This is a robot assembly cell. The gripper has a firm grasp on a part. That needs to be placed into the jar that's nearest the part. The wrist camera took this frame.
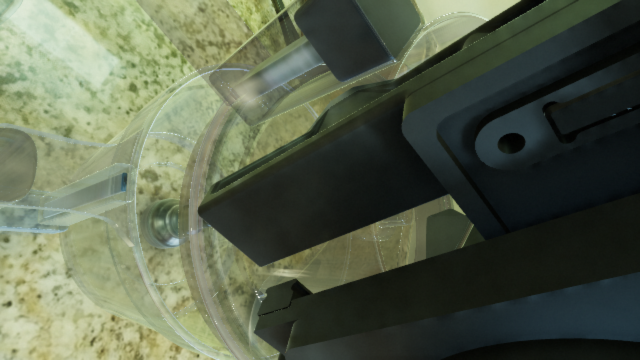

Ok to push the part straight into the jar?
Not yet. Tilt the part's tail end 12° away from the camera, pivoting on its leading end. Move the part 15 mm up in the image. Then push it straight in.
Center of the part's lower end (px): [324, 221]
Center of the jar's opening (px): [270, 206]
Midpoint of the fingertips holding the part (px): [395, 157]
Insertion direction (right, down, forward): [-0.79, 0.15, 0.60]
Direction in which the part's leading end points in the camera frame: [-0.64, 0.13, 0.76]
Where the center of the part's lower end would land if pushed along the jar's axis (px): [271, 227]
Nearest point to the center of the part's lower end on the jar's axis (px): [322, 198]
